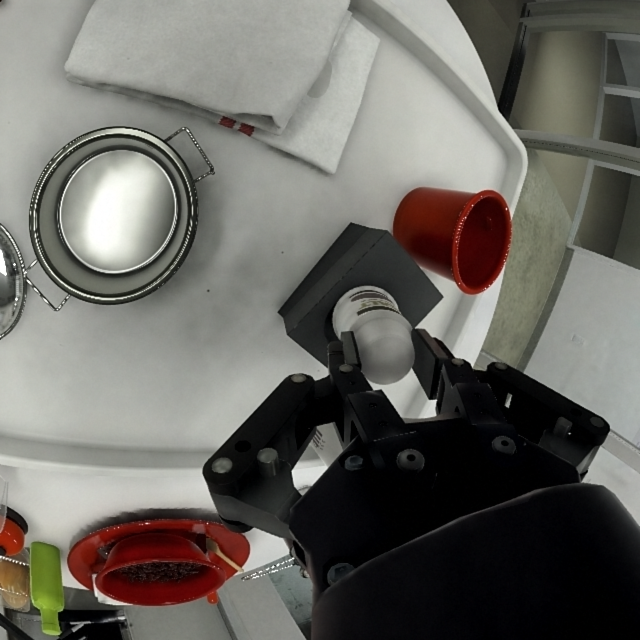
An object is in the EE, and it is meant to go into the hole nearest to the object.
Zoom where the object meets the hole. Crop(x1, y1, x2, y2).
crop(290, 240, 460, 410)
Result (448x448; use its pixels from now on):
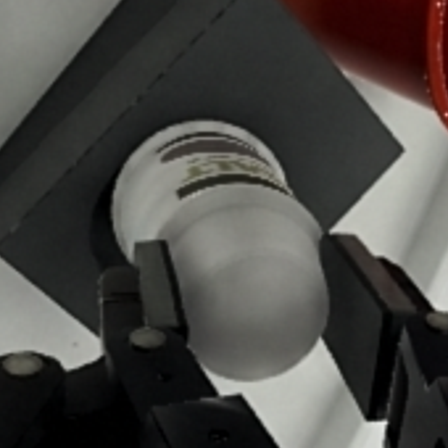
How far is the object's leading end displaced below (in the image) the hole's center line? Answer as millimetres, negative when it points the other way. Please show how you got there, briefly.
Leading end at (200, 207), hole at (177, 229)
Gap along the axis ≈ 5.7 mm
Pushed straight in, it lands at (193, 200)
Its miss has a component of 28.0 px toward the top of the picture
Scale that way ≈ 3.59 px/mm
Offset = 28.0 / 3.59 = 7.8 mm
=> -7.8
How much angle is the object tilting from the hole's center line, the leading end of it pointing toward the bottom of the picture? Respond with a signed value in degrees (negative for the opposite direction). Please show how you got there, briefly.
Leading end at (200, 207)
50 mm back along its center line: (238, 281)
If it were straight, that would be at (273, 282)
The difference has a component of 2.6 px toward the top of the picture
At about 4.52 px/mm, that's 2.6 / 4.52 = 0.6 mm
Its rear end leans asin(0.6 / 50) = 1° that way, so its leading end points toward the bottom of the picture
=> +1
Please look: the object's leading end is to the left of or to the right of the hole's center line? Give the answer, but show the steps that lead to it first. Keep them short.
Leading end at (200, 207), hole at (177, 229)
Gap along the axis ≈ 5.7 mm
Pushed straight in, it lands at (193, 200)
Its miss has a component of 14.9 px right
Scale that way ≈ 3.62 px/mm
Offset = 14.9 / 3.62 = 4.1 mm
=> Right
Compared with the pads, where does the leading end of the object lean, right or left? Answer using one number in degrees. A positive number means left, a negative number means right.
0
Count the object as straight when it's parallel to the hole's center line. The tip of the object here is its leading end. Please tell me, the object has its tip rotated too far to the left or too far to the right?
Too far to the right.
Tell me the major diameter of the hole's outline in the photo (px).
179 px
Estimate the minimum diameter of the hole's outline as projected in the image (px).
161 px
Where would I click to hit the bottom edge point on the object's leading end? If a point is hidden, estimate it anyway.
(196, 289)
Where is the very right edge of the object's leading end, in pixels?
(286, 206)
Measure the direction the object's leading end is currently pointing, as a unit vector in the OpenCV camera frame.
[-0.02, -0.31, 0.95]
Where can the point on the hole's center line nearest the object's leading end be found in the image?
(184, 236)
